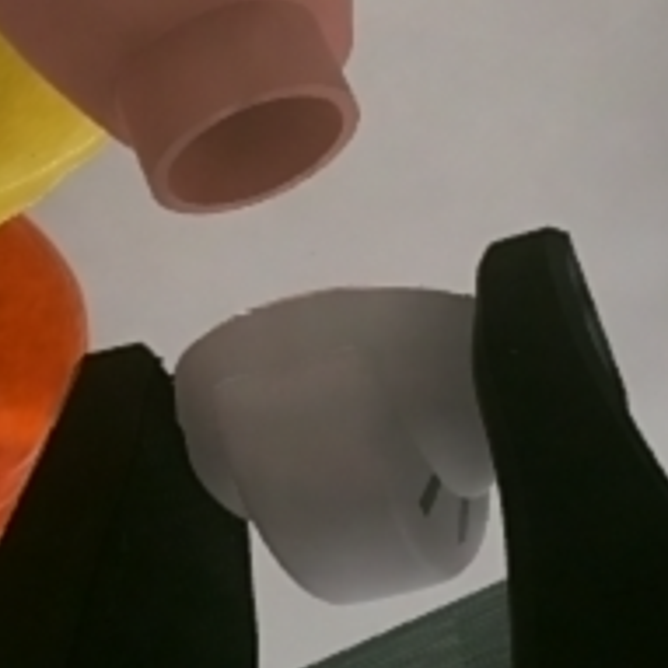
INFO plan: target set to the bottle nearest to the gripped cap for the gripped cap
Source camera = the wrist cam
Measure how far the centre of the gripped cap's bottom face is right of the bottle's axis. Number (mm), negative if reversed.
0
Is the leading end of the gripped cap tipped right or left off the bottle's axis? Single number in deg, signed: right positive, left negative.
16
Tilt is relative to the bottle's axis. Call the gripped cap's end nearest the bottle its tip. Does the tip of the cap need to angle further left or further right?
Further left
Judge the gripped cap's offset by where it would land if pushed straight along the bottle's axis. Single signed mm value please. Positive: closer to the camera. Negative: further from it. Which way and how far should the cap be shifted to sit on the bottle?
2
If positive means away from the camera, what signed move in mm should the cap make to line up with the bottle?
-2 mm
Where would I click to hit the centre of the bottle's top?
(256, 151)
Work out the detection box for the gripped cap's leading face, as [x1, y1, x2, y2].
[172, 278, 520, 416]
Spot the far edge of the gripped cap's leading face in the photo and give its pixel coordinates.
(372, 410)
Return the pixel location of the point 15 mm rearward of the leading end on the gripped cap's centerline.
(370, 533)
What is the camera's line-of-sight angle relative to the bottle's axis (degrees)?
63°
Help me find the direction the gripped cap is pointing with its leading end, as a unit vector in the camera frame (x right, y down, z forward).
[-0.10, -0.85, 0.52]
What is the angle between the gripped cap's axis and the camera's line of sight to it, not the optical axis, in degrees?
68°
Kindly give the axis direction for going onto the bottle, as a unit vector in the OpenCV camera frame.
[-0.37, -0.78, 0.51]
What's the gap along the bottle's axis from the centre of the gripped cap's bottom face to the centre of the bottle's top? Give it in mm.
19 mm
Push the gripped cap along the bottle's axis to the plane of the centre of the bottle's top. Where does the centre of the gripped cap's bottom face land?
(262, 159)
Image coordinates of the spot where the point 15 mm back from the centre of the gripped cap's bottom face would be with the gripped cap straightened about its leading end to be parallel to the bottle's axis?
(422, 519)
